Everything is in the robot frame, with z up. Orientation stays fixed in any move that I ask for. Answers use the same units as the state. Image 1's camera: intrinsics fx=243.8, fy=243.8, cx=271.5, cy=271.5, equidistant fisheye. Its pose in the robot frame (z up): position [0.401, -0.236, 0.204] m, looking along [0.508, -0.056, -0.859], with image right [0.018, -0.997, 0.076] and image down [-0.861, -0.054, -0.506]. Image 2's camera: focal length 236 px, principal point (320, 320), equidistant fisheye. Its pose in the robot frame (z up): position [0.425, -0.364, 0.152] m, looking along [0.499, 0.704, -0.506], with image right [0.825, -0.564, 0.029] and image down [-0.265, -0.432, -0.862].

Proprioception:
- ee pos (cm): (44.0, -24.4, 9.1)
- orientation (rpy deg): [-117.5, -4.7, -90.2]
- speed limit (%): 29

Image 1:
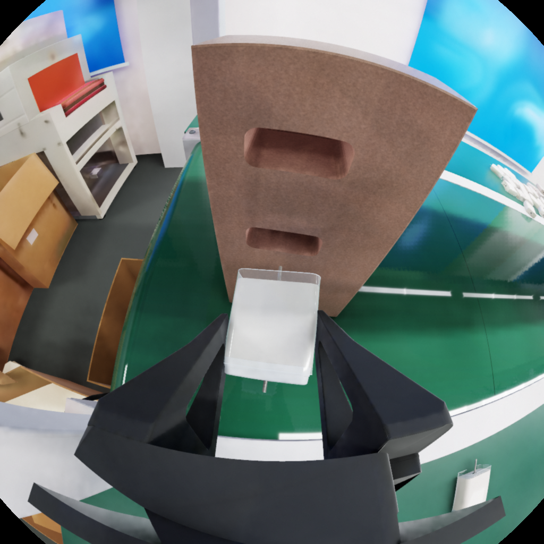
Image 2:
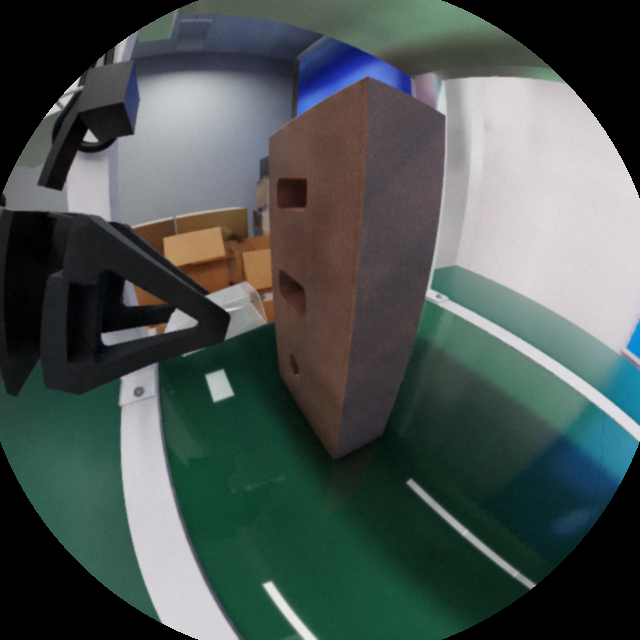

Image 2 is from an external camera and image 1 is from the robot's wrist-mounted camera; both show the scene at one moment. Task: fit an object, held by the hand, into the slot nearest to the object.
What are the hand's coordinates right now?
(44.0, -24.4, 9.1)
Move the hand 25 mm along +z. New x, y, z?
(44.0, -24.4, 11.6)
